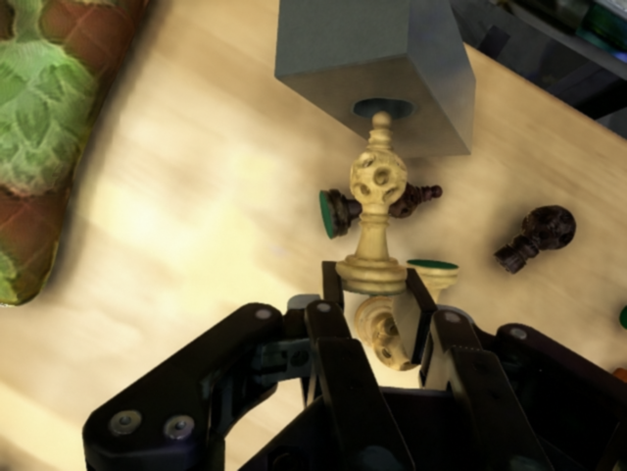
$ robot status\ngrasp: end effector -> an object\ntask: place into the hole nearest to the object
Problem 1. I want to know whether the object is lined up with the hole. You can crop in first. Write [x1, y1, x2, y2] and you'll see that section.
[250, 80, 510, 340]
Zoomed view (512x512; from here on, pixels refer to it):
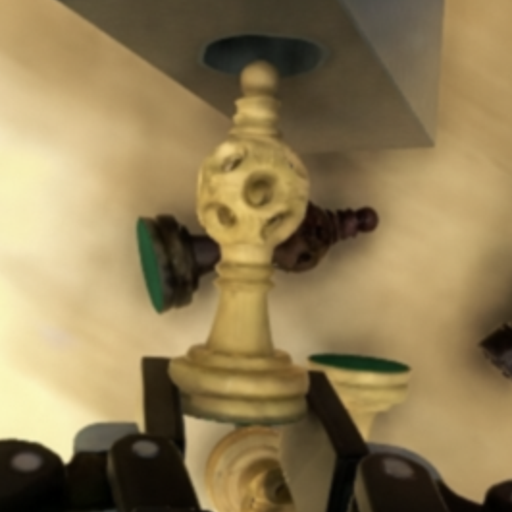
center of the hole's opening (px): [261, 57]
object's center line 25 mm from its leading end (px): [252, 191]
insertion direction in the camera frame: [0.07, -1.00, 0.02]
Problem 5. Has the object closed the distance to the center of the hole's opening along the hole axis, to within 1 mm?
yes
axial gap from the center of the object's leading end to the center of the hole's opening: 0.8 mm
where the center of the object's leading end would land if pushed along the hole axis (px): [261, 57]
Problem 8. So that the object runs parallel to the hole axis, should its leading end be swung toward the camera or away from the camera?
away
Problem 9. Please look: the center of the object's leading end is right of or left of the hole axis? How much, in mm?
0.1 mm left
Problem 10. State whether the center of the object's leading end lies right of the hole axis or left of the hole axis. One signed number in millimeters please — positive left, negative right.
0.1
